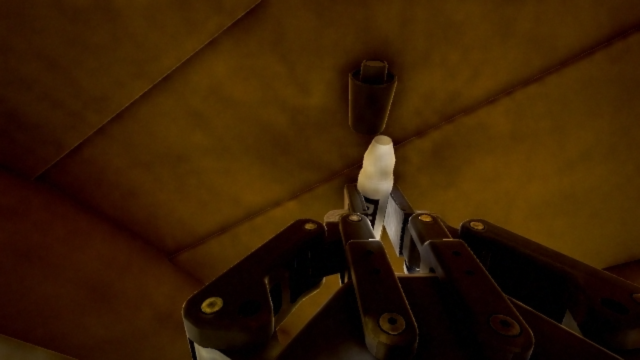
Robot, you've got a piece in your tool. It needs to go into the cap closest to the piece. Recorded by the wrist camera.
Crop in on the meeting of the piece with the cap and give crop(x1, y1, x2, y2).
crop(320, 80, 440, 200)
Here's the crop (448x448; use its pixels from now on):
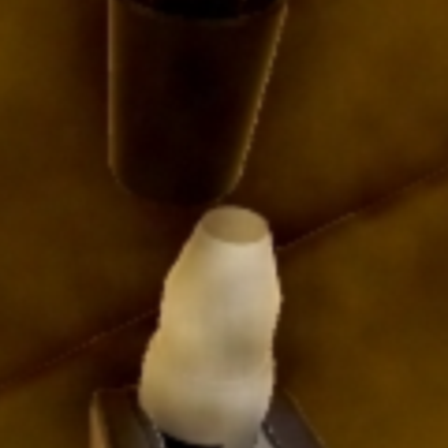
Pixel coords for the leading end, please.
(234, 225)
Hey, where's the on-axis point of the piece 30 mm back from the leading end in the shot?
(201, 408)
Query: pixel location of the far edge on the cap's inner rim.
(180, 140)
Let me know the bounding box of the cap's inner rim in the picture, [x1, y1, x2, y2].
[112, 139, 237, 203]
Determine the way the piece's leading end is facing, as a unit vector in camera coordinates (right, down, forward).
[0.02, -0.75, -0.66]
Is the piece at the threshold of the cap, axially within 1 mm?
No
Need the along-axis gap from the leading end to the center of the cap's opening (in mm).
5 mm
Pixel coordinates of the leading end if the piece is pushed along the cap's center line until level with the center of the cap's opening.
(241, 186)
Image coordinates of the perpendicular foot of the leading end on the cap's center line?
(169, 208)
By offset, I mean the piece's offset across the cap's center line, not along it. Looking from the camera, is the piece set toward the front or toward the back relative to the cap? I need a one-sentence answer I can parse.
It is set toward the front.
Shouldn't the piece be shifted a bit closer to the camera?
No
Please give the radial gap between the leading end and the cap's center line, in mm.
8 mm
